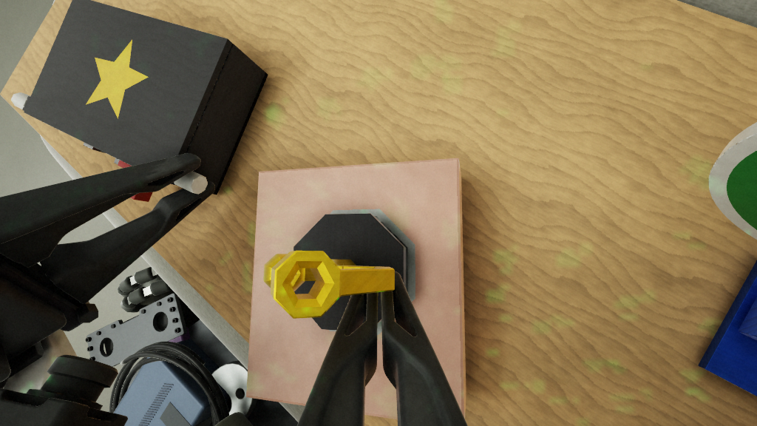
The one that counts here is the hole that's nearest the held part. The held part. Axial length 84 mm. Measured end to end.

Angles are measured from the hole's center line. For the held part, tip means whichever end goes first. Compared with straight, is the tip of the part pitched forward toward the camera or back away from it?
The tip is pitched back away from the camera.

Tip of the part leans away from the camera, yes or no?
Yes
